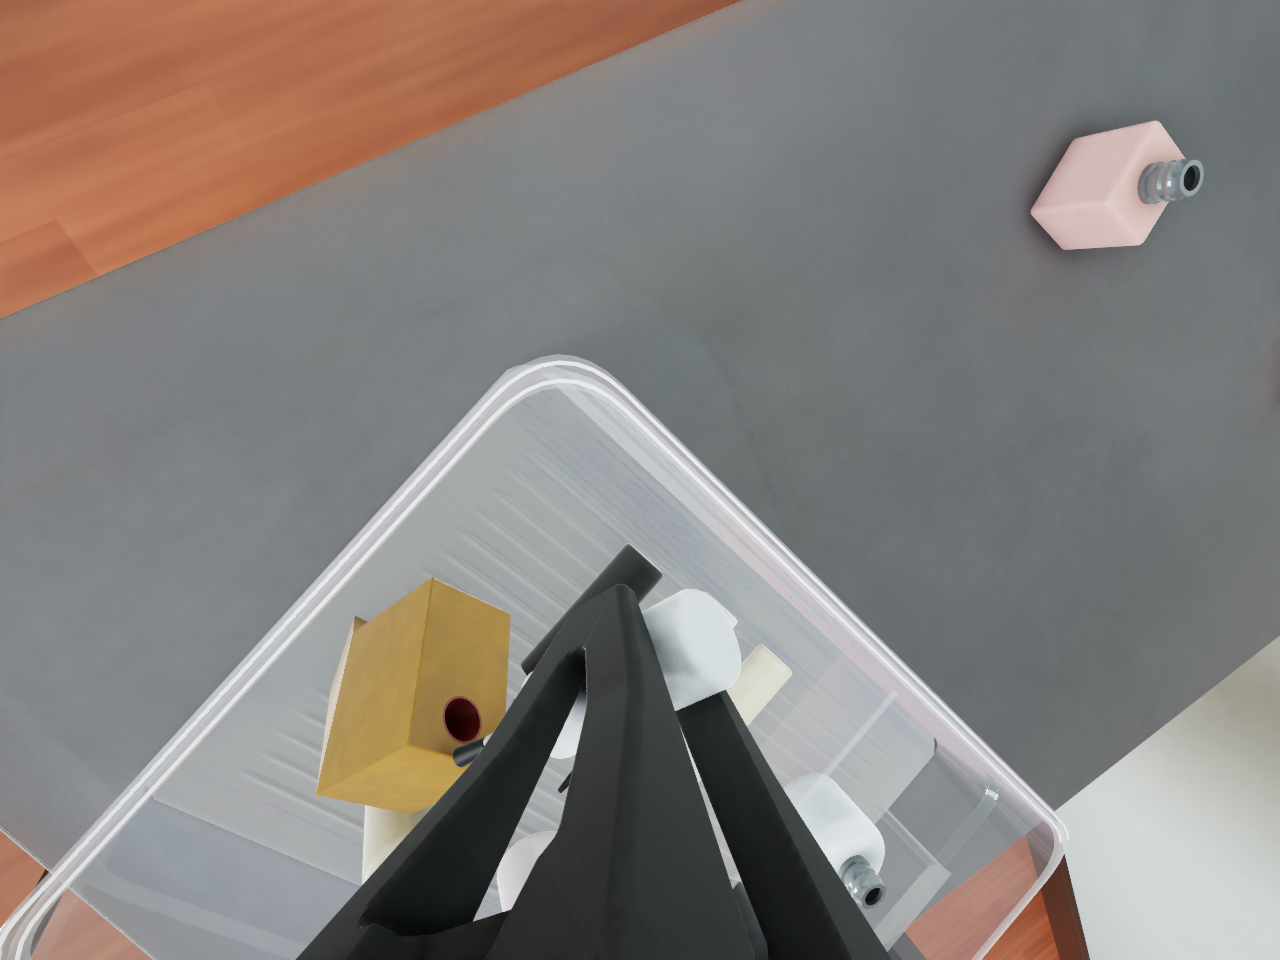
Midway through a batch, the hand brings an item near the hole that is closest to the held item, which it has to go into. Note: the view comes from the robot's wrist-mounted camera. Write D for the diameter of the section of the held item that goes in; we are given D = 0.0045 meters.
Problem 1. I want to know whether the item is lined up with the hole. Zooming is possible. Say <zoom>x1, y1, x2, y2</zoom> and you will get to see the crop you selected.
<zoom>340, 670, 540, 870</zoom>
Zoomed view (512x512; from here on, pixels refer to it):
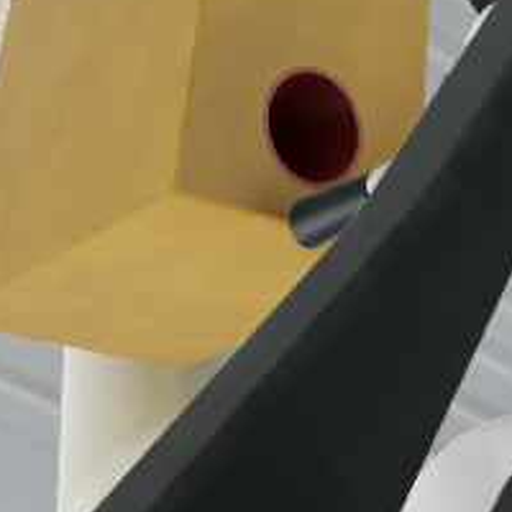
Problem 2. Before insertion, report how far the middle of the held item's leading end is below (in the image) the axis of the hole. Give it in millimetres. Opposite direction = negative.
7.4
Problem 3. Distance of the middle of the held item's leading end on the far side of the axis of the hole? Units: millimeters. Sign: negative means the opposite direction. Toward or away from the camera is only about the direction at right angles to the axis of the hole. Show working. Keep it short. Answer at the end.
Leading end at [309, 223], hole at [314, 126]
Gap along the axis ≈ 1.8 mm
Pushed straight in, it lands at [296, 229]
Its miss has a component of 55.8 px toward the camera
Scale that way ≈ 8.91 px/mm
Offset = 55.8 / 8.91 = 6.3 mm
So: -6.3
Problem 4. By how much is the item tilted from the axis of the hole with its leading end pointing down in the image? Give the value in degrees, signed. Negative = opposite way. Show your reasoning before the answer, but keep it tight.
Leading end at [309, 223]
10 mm back along its center line: [381, 188]
If it were straight, that would be at [383, 186]
The difference has a component of 0.5 px down in the image
At about 12.05 px/mm, that's 0.5 / 12.05 = 0.0 mm
Its tail end leans asin(0.0 / 10) = 0° that way
So: 0
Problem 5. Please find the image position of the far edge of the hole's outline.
[352, 108]
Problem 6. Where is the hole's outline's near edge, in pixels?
[273, 146]
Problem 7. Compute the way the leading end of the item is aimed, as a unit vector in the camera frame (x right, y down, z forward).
[-0.74, 0.49, 0.46]
